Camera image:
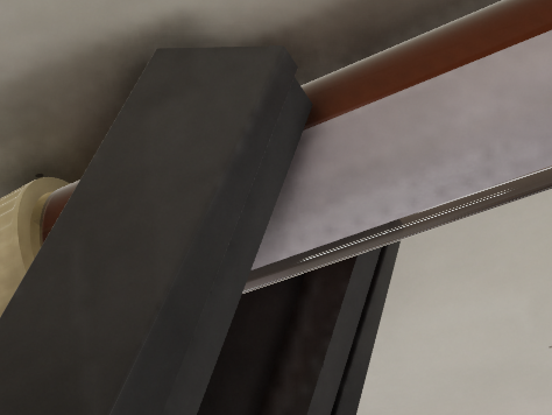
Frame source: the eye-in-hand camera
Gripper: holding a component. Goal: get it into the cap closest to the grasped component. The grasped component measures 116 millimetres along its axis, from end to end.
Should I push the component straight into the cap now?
No. Swing the component's tail end 4° toward the top of the picture, pivoting on its leading end. Then push it straight in.
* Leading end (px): [88, 261]
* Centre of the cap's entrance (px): [82, 265]
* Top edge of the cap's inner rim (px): [49, 192]
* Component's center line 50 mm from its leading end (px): [357, 160]
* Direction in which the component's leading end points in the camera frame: [-0.87, 0.36, 0.34]
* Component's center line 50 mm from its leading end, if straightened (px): [348, 139]
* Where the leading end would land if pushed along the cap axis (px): [80, 265]
